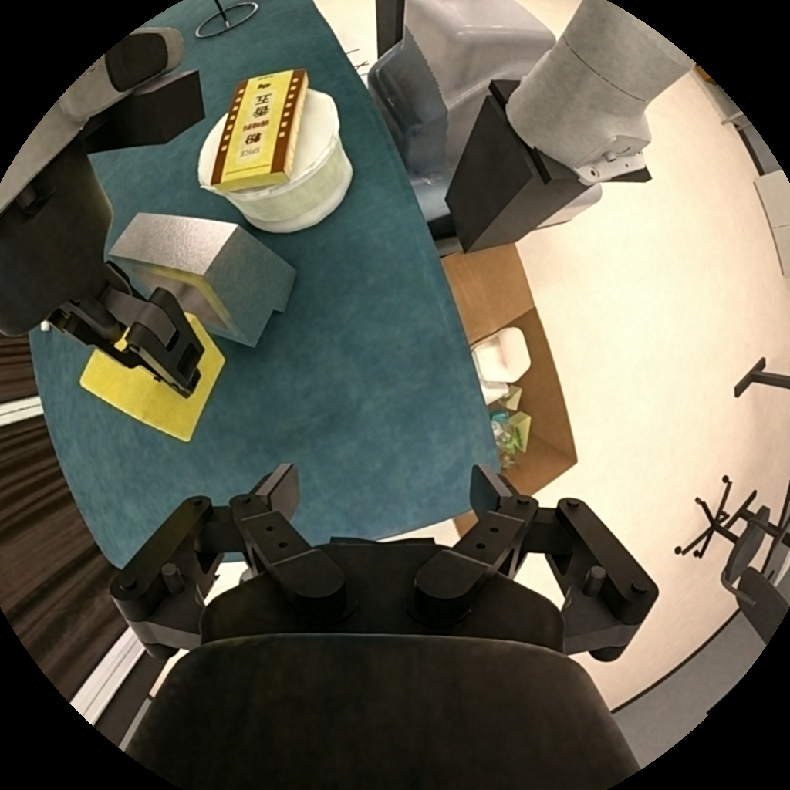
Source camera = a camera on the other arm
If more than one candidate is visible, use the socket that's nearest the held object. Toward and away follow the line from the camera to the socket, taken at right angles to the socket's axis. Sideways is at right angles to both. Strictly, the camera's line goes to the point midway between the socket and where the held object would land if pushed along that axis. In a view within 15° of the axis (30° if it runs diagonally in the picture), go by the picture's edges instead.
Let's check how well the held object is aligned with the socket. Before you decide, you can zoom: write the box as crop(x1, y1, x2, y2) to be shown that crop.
crop(80, 230, 310, 460)
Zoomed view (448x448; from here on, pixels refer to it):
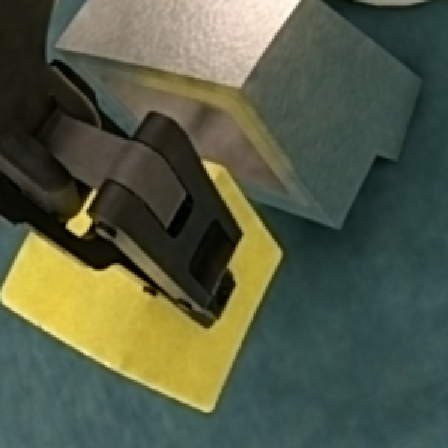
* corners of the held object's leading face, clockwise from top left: [93, 120], [225, 164], [288, 254], [168, 207]
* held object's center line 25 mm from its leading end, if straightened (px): [163, 247]
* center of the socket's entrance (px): [195, 136]
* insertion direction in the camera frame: [0.30, -0.92, 0.26]

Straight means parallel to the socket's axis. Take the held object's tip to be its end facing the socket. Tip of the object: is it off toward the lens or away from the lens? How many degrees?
Away from the lens, 4°

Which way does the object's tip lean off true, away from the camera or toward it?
Away
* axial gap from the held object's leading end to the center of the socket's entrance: 20.1 mm
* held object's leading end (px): [191, 189]
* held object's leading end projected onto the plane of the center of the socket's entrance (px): [215, 145]
